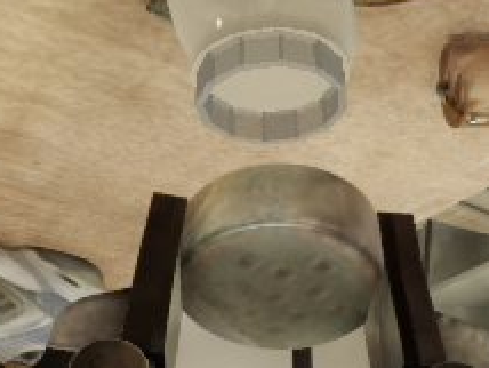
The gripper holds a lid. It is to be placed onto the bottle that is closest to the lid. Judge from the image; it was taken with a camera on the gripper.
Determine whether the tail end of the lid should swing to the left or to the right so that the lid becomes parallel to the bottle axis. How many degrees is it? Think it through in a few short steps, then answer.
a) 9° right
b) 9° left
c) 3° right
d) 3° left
Leading end at x=279, y=235
10 mm back along its center line: x=279, y=271
If it were straight, that would be at x=281, y=281
The difference has a component of 2.3 px to the left
At about 5.1 px/mm, that's 2.3 / 5.1 = 0.5 mm
Its tail end leans asin(0.5 / 10) = 3° that way, so its leading end points to the right
=> c
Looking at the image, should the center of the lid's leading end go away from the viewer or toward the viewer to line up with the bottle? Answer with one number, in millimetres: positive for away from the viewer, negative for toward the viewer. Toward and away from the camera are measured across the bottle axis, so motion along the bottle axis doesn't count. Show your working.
Leading end at x=279, y=235, bottle at x=272, y=107
Gap along the axis ≈ 32.2 mm
Pushed straight on, it lands at x=271, y=103
Its miss has a component of 3.7 px toward the viewer
Scale that way ≈ 2.38 px/mm
Offset = 3.7 / 2.38 = 1.6 mm
=> 1.6
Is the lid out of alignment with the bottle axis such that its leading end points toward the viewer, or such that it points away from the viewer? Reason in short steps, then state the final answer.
If it were straight, the lid would be seen about 68° from end-on
It's seen about 46° from end-on
Its tail end leans 68 - 46 = 22° toward the viewer, so its leading end points away from the viewer
=> away
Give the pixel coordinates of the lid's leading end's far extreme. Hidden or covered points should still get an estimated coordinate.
x=281, y=297
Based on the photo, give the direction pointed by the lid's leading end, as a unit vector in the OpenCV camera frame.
[-0.02, -0.59, 0.80]
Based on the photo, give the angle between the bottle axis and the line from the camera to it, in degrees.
57°
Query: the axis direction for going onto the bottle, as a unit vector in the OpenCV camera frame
[-0.07, -0.85, 0.52]
